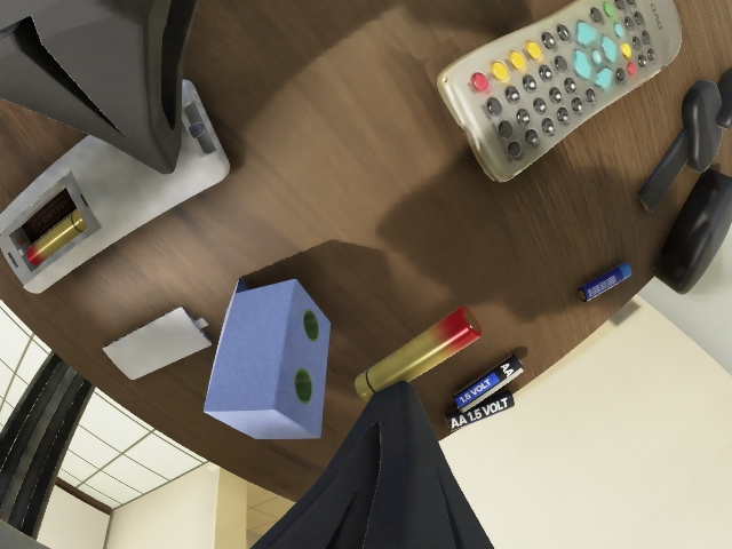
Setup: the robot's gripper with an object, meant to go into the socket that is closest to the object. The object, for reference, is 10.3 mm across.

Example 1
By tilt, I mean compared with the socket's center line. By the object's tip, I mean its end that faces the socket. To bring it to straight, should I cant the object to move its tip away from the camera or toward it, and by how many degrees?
Tip toward the camera, 21°
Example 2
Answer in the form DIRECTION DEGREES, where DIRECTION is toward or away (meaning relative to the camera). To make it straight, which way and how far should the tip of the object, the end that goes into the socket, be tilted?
toward 21
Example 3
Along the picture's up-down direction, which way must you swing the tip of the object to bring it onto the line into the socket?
Upward
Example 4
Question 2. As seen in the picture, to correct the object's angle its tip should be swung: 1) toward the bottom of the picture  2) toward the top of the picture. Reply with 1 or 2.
2
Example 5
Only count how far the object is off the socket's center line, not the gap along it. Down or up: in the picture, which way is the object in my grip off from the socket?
down
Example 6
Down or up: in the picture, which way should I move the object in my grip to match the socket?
up
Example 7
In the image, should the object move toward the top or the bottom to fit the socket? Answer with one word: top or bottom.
top
